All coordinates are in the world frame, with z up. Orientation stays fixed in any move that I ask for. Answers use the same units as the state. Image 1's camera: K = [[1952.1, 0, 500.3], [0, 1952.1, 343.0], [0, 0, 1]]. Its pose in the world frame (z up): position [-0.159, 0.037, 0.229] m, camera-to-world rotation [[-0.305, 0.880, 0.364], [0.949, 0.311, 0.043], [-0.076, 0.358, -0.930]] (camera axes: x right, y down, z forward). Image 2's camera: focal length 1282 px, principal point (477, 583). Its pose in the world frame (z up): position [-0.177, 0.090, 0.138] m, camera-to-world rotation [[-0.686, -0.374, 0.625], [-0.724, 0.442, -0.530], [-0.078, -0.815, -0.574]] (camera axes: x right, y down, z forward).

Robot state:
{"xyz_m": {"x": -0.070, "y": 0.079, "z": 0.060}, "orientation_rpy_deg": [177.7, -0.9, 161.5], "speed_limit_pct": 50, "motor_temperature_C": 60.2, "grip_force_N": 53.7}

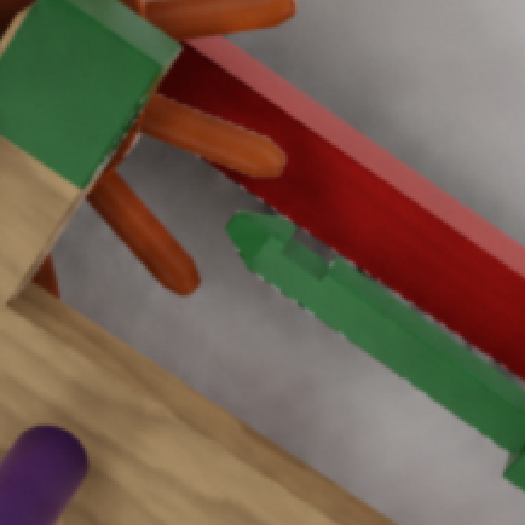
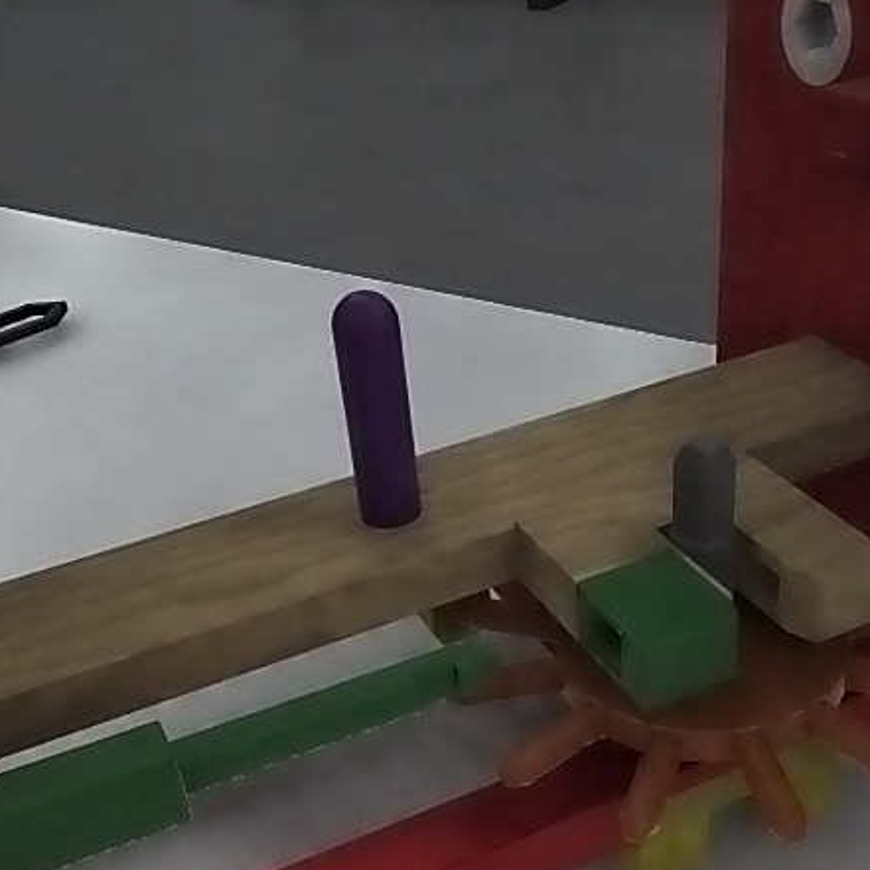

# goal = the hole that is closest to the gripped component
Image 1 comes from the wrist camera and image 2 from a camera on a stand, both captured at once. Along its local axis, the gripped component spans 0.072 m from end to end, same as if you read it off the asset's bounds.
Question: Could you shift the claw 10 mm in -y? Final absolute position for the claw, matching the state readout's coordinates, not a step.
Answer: {"x": -0.070, "y": 0.069, "z": 0.060}

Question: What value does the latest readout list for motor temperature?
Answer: 60.2 C

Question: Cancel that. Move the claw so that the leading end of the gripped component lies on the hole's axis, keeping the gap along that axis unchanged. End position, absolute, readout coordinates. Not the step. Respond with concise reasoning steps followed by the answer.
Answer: Now at {"x": -0.070, "y": 0.079, "z": 0.060}
Move by {"x": -0.001, "y": 0.000, "z": -0.003}
x: -0.070 - 0.001 = -0.071
y: 0.079 + 0.000 = 0.079
z: 0.060 - 0.003 = 0.057
So: {"x": -0.071, "y": 0.079, "z": 0.057}
